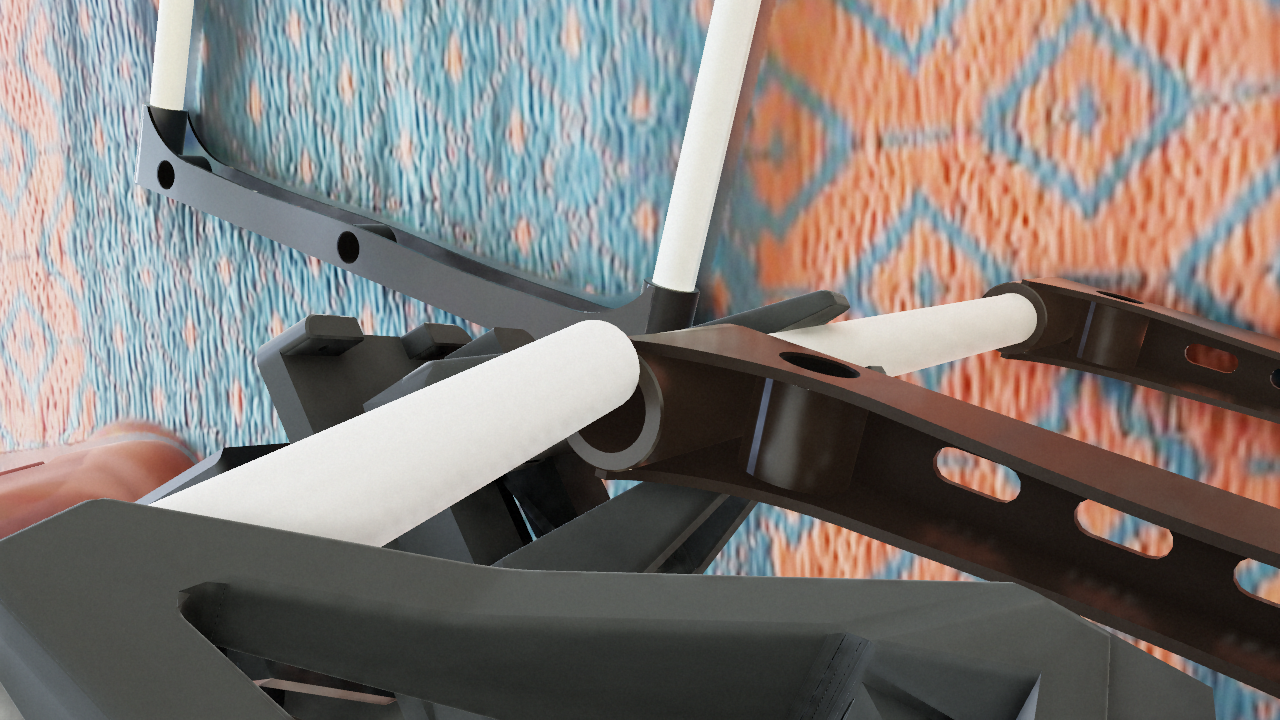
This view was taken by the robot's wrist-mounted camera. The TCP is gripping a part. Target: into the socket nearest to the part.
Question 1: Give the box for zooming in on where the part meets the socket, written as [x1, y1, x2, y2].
[350, 200, 740, 590]
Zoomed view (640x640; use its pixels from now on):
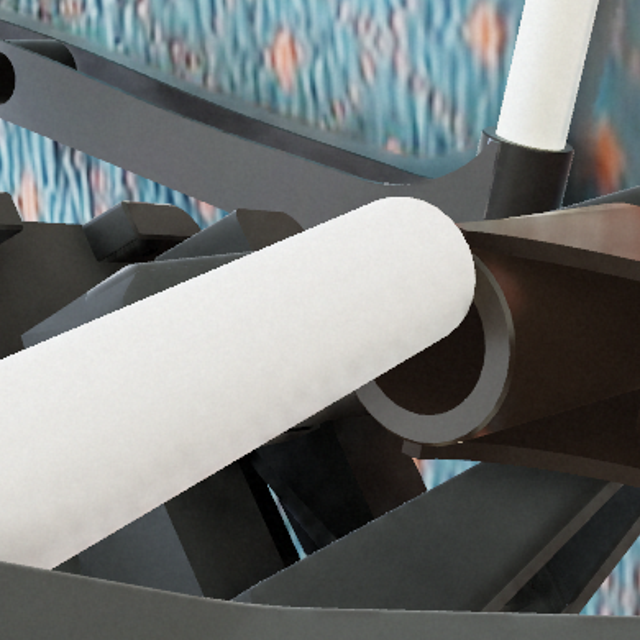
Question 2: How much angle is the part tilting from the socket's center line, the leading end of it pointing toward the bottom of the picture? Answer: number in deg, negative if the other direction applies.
-9
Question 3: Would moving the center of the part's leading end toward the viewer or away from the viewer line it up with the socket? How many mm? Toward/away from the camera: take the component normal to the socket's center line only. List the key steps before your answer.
Leading end at x=405, y=271, socket at x=422, y=340
Gap along the axis ≈ 3.3 mm
Pushed straight in, it lands at x=427, y=267
Its miss has a component of 18.2 px toward the viewer
Scale that way ≈ 9.02 px/mm
Offset = 18.2 / 9.02 = 2.0 mm
Answer: away, 2.0 mm
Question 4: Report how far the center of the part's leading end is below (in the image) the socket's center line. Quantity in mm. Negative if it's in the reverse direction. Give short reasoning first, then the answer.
Leading end at x=405, y=271, socket at x=422, y=340
Gap along the axis ≈ 3.3 mm
Pushed straight in, it lands at x=427, y=267
Its miss has a component of 70.2 px toward the top of the picture
Scale that way ≈ 11.2 px/mm
Offset = 70.2 / 11.2 = 6.3 mm
Answer: -6.3
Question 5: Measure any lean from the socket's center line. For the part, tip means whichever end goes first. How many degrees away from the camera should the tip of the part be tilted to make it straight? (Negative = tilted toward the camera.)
-9°
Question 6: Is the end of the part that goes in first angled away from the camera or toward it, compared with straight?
away
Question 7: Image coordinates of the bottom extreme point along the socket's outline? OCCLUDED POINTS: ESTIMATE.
x=436, y=415
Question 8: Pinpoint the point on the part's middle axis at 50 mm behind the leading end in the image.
x=80, y=435
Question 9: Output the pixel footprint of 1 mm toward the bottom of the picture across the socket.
11.2
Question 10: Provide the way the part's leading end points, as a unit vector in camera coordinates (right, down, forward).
[0.40, -0.21, 0.89]
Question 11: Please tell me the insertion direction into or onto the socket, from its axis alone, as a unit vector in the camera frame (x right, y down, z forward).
[0.56, -0.09, 0.82]
